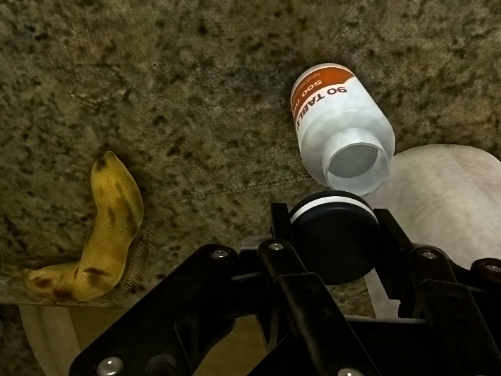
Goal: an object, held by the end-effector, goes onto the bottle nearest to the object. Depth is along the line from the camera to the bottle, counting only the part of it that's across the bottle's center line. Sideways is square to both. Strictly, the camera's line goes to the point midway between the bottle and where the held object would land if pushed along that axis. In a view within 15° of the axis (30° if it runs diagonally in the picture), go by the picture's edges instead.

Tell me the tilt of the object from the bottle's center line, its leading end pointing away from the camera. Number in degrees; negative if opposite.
4
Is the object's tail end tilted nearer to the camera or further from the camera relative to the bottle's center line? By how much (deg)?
4° nearer
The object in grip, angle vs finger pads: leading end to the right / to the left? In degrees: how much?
0°
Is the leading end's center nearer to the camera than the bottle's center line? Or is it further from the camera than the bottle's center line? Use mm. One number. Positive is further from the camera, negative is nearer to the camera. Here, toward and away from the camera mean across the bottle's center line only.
4.1
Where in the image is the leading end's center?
(330, 229)
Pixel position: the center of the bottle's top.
(357, 171)
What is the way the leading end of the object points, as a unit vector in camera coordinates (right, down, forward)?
[0.01, -0.46, 0.89]
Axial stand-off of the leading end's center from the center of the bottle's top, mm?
30.0 mm
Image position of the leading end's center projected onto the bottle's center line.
(373, 207)
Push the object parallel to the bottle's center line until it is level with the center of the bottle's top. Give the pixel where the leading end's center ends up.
(320, 190)
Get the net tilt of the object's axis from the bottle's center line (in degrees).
4
